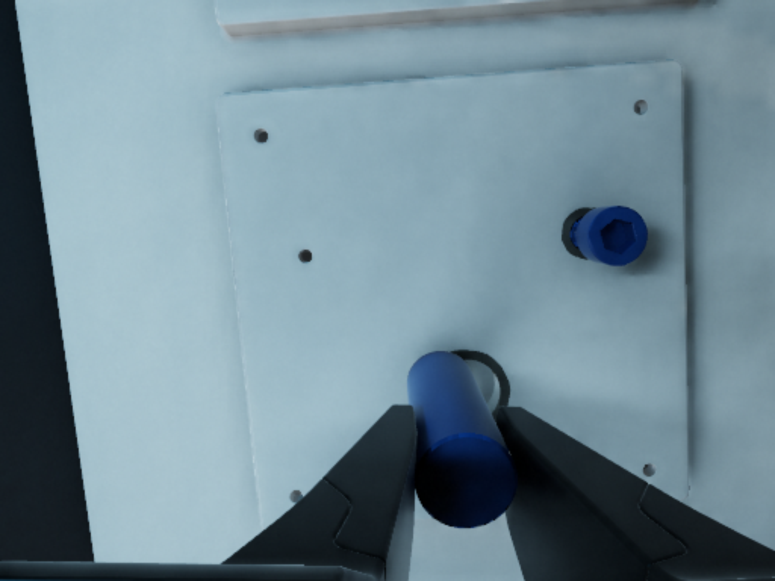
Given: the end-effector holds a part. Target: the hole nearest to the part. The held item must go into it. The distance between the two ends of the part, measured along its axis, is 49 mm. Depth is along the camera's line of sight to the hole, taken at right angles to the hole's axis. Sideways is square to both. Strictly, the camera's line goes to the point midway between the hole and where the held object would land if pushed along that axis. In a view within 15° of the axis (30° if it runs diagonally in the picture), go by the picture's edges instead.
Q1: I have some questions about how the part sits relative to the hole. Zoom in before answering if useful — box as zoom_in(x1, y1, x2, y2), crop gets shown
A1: zoom_in(300, 260, 520, 480)
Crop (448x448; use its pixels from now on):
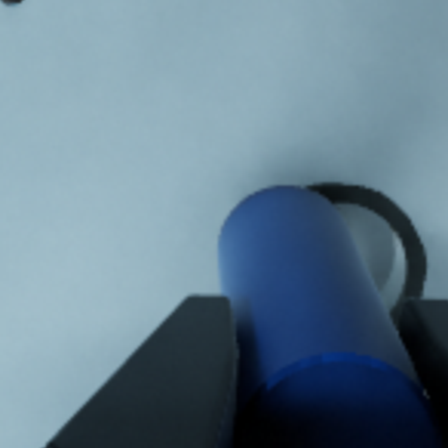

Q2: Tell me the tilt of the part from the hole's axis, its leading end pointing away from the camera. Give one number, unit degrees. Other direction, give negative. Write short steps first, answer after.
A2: If it were straight, the part would be seen about 17° from end-on
It's seen about 19° from end-on
Its tail end leans 19 - 17 = 2° away from the camera, so its leading end points toward the camera
Final answer: -2

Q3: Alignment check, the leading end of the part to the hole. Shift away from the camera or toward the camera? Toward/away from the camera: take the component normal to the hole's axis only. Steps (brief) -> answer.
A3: Leading end at [284, 249], hole at [338, 271]
Gap along the axis ≈ 4.6 mm
Pushed straight in, it lands at [280, 239]
Its miss has a component of 52.4 px toward the camera
Scale that way ≈ 7.94 px/mm
Offset = 52.4 / 7.94 = 6.6 mm
Final answer: away

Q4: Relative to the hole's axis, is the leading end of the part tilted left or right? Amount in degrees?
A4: 2 deg right
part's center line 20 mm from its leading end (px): [301, 311]
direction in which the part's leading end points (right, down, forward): [0.01, -0.15, 0.99]
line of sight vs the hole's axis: 19 deg
